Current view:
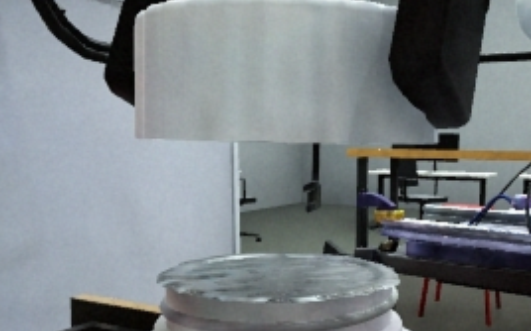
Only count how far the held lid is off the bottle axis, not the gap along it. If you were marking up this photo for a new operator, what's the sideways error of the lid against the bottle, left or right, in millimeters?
Right, 1 mm

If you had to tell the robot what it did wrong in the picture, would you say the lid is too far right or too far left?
I'd say it's too far right.

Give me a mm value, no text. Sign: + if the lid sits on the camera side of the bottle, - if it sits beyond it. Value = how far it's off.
-5

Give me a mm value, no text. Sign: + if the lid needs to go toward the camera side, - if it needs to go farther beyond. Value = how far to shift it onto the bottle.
5
